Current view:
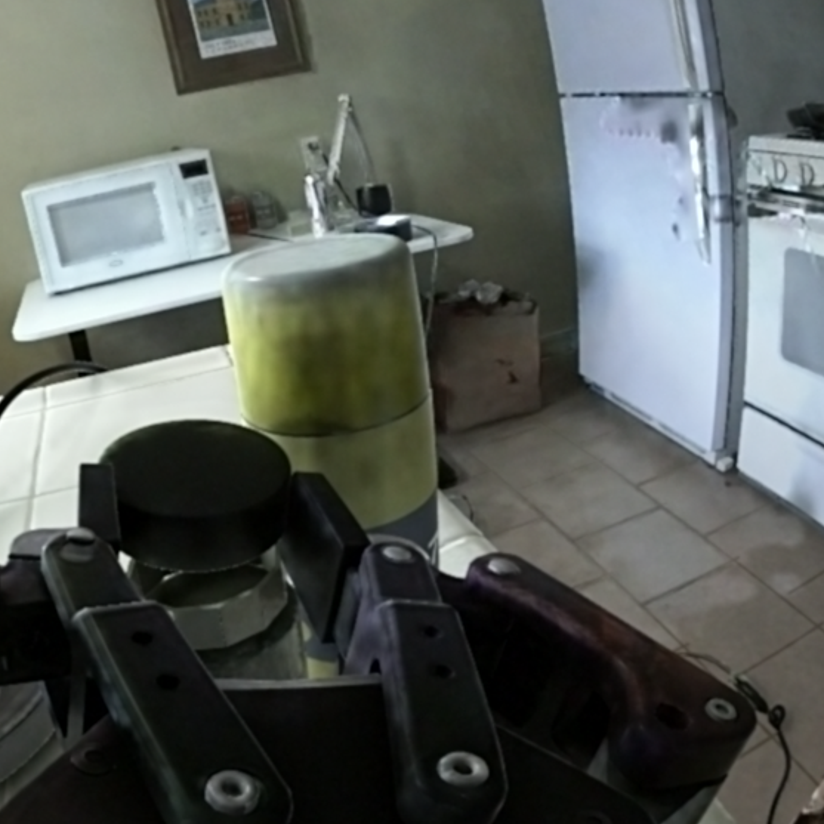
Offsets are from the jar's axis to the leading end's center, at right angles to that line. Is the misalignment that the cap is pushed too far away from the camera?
Yes
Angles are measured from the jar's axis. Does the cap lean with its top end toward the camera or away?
toward
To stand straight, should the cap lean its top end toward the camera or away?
away
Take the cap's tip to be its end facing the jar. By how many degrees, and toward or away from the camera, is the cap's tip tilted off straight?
7 degrees, away from the camera.
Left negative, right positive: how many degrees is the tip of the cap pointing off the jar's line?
-9°
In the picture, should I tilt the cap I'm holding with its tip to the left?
No
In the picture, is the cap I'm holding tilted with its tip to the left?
Yes
